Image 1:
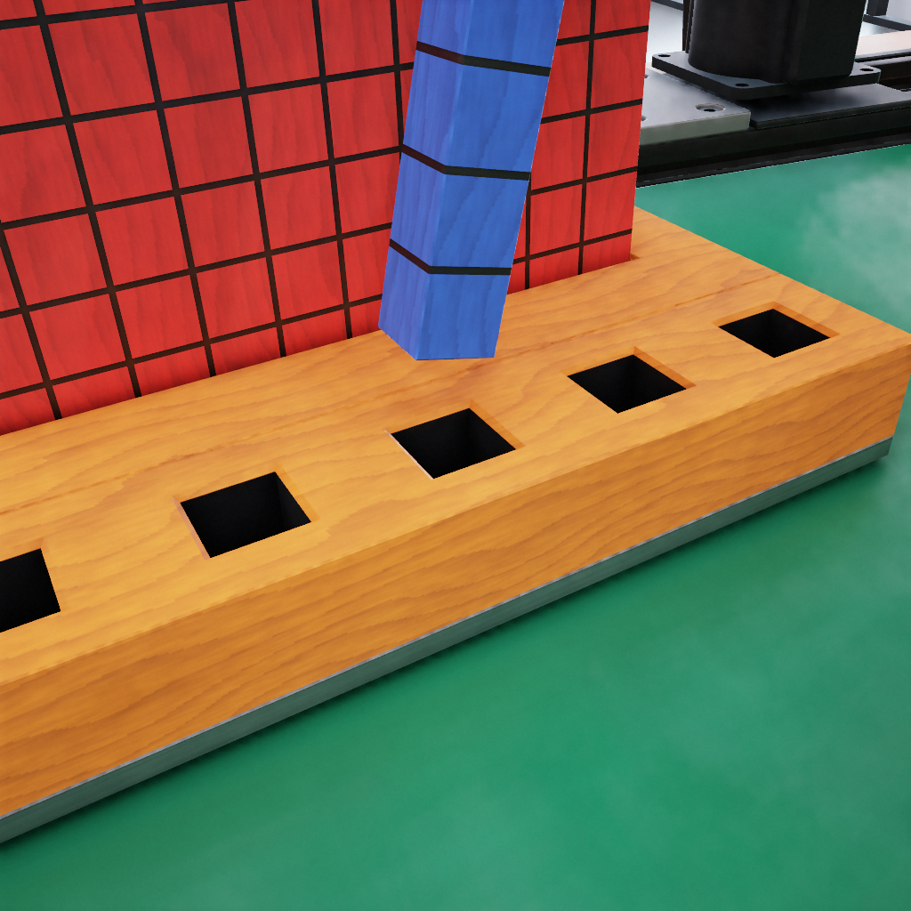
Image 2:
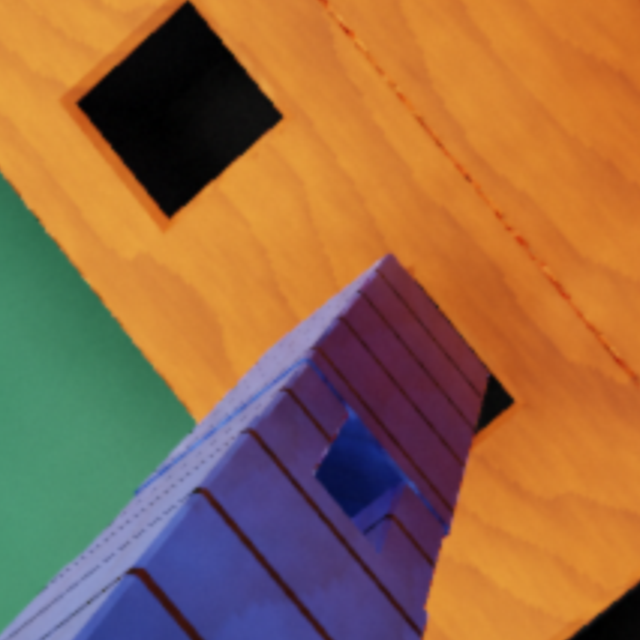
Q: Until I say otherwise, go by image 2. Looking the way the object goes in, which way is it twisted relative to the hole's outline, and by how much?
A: Clockwise, 2.0°
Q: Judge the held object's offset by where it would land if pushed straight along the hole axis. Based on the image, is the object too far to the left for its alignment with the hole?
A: No
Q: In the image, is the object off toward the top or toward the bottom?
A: Top
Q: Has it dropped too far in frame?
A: No
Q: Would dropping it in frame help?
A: Yes
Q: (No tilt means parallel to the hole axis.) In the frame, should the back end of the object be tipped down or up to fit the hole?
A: up
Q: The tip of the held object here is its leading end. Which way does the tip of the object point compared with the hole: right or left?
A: Left
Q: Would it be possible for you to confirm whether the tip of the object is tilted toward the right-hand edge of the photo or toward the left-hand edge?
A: It is tilted toward the left-hand edge.
